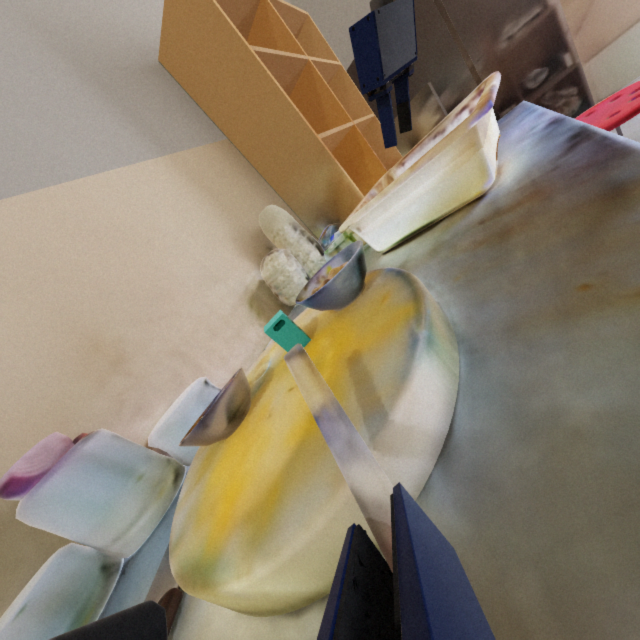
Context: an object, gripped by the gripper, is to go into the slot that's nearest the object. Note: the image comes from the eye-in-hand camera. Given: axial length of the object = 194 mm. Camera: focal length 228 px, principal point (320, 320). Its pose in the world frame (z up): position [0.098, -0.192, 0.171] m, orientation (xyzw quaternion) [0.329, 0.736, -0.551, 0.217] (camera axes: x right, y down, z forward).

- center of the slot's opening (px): (279, 325)
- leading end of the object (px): (292, 351)
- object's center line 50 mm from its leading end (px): (320, 400)
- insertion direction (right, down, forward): [-0.25, -0.18, 0.95]
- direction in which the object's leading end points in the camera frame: [-0.44, -0.50, 0.75]
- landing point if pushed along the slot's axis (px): (278, 318)
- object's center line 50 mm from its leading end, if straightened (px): (304, 379)

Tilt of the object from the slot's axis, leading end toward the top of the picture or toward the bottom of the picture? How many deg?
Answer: up, 21 deg

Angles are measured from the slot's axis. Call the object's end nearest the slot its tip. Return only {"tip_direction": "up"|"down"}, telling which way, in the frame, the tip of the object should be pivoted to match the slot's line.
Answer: {"tip_direction": "down"}

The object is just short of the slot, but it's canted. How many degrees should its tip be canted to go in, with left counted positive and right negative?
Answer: -13°

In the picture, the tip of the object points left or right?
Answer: left

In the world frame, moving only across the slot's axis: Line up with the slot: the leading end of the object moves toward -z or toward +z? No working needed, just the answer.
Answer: -z

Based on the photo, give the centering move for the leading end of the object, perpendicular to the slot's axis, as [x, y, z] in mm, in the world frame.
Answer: [7.1, 0.0, -8.3]

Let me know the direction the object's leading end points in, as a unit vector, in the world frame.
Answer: [-0.09, -0.91, 0.41]

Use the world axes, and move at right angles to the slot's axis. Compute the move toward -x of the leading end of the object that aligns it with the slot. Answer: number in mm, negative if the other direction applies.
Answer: -7

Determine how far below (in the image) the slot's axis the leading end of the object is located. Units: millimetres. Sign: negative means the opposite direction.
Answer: -11

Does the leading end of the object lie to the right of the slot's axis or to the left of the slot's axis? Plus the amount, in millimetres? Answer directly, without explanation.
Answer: left, 1 mm
